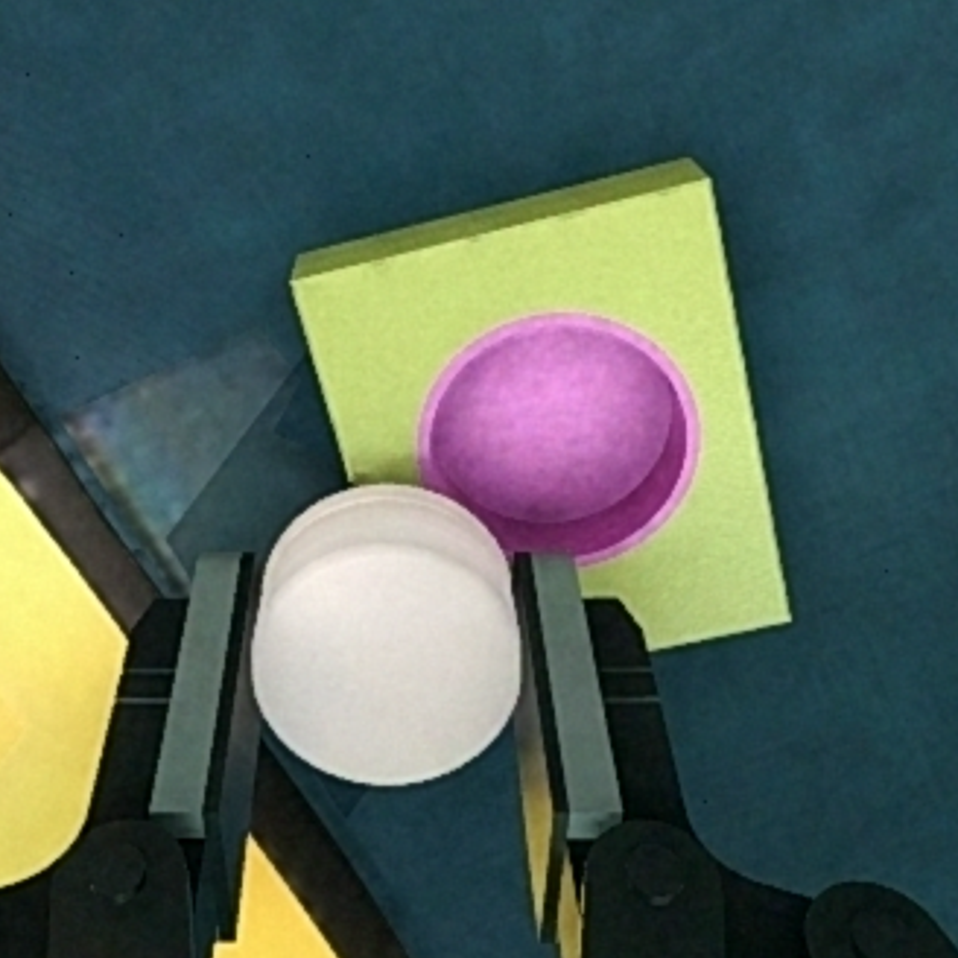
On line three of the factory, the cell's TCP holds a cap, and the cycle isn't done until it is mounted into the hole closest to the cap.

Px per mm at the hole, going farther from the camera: 6.7
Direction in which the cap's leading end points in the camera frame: [0.01, -0.28, 0.96]

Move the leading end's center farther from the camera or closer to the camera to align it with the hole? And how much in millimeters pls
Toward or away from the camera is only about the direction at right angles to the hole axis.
12.2 mm closer
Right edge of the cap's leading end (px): [511, 585]
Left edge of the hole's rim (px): [430, 459]
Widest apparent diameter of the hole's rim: 258 px
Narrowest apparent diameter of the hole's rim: 231 px
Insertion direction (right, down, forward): [0.02, -0.32, 0.95]

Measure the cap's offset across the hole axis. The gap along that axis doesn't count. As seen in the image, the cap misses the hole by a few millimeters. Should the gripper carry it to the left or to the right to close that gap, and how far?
To the right, 24.4 mm

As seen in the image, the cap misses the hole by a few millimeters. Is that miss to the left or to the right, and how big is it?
To the left, 24.4 mm
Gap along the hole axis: 14.0 mm
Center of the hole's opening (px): [558, 445]

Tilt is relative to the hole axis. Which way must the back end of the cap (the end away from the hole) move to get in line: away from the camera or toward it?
Away from the camera

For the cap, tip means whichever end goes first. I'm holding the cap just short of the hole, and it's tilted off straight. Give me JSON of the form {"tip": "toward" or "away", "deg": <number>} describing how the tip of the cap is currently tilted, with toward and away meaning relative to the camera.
{"tip": "away", "deg": 3}
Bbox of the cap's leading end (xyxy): [262, 484, 511, 707]
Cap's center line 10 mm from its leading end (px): [386, 640]
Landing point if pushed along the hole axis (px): [388, 543]
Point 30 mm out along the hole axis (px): [589, 562]
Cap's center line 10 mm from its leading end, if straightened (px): [386, 644]
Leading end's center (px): [387, 598]
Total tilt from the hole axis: 3°
